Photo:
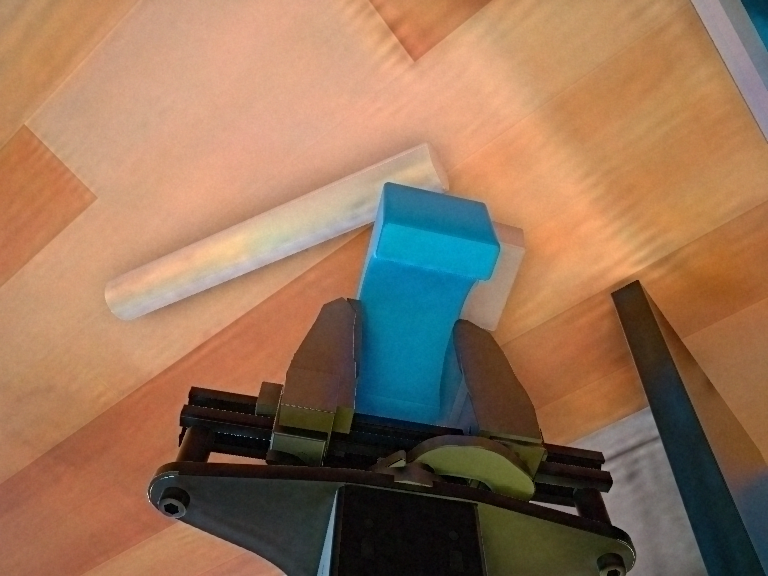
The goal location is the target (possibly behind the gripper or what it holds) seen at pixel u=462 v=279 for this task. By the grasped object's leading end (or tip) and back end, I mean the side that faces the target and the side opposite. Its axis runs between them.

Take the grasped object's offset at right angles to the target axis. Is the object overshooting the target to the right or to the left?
left

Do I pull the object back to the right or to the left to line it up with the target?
right

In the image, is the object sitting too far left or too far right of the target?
Left

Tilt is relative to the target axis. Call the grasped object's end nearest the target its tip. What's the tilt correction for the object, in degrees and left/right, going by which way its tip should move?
7° right

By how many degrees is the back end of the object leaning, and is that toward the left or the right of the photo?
7°, toward the right.

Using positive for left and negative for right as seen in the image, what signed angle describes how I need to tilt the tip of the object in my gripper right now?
-7°

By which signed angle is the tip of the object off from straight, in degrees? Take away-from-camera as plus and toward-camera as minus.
+2°

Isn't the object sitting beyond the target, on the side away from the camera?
Yes

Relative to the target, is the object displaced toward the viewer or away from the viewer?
Away from the viewer

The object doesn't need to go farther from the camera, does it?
No, it doesn't.
